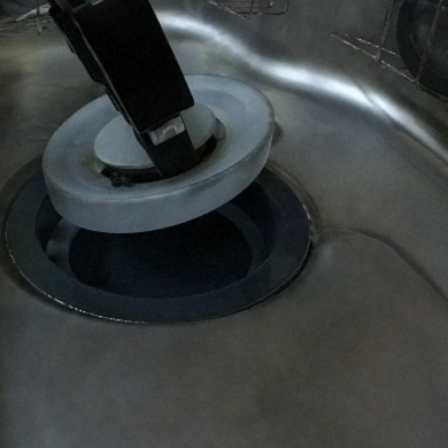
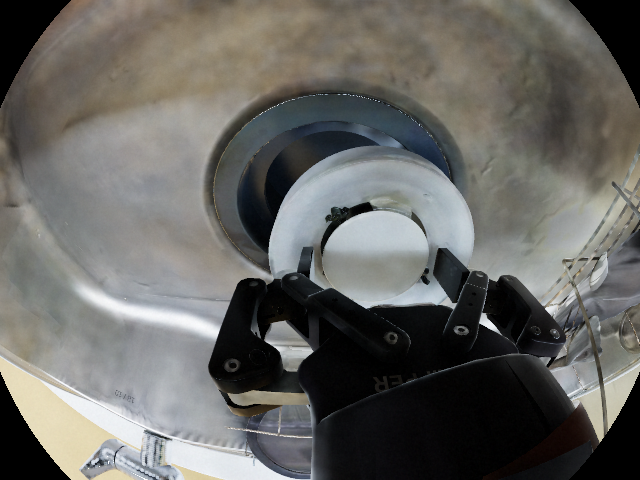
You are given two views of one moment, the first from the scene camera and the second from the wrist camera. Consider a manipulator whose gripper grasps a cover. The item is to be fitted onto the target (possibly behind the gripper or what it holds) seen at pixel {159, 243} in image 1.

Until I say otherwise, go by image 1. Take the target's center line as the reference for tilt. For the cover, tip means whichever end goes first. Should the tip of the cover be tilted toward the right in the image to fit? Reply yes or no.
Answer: no
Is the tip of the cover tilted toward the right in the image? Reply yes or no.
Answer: yes
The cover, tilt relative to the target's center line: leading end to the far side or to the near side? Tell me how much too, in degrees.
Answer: far side, 6°
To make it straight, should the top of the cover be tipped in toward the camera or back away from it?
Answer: It should be tipped 6 degrees back away from the camera.
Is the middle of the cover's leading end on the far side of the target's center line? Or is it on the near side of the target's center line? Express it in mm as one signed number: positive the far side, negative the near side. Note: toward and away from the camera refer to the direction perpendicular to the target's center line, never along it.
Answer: 28.9
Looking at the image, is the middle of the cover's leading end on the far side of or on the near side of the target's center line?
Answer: far side
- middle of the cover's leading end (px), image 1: (155, 151)
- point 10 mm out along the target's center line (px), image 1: (159, 230)
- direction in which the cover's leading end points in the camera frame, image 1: [0.21, 0.54, 0.81]
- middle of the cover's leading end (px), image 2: (374, 246)
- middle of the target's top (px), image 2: (334, 196)
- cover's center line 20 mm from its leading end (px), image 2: (379, 263)
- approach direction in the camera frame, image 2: [0.02, -0.72, 0.70]
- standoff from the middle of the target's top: 51.6 mm
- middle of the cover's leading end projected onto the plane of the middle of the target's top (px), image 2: (366, 203)
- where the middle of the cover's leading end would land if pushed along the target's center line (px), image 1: (154, 216)
